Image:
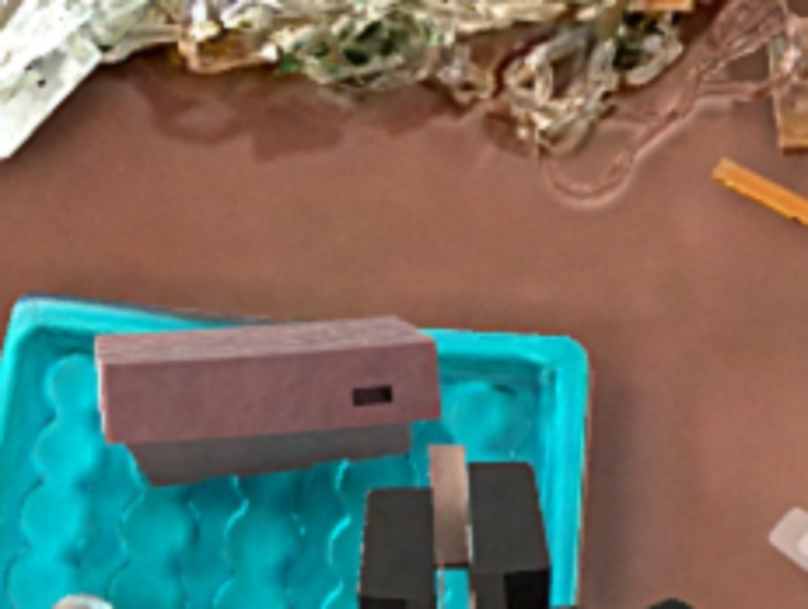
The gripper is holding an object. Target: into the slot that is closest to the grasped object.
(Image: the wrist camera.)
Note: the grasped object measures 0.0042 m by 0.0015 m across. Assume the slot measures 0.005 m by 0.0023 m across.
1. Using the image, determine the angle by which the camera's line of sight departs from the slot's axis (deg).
14 deg
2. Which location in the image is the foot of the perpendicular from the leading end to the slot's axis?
(378, 401)
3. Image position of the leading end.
(446, 449)
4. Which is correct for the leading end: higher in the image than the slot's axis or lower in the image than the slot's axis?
Lower
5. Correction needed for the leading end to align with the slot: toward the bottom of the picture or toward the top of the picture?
Up
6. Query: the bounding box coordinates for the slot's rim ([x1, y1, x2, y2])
[351, 385, 393, 406]
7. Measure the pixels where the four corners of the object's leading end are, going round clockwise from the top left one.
(429, 444), (464, 443), (464, 453), (429, 454)
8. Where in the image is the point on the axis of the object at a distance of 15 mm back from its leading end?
(450, 528)
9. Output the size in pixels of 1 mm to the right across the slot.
8.2
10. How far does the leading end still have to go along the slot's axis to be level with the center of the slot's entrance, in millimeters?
Unclear when looking along the axis: probably 0 to 17 mm. A side view would help.
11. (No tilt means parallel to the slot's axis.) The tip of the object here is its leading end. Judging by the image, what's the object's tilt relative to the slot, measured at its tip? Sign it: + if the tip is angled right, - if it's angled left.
10°
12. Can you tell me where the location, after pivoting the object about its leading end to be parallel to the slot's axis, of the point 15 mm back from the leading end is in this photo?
(476, 473)
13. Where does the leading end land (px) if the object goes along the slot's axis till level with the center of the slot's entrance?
(438, 442)
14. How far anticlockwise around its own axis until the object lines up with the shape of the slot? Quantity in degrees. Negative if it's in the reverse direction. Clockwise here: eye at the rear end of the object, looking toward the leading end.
+1
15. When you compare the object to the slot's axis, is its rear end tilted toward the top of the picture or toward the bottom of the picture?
Down
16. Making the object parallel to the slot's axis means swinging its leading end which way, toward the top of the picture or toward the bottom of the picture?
Down
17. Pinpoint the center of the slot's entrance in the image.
(372, 395)
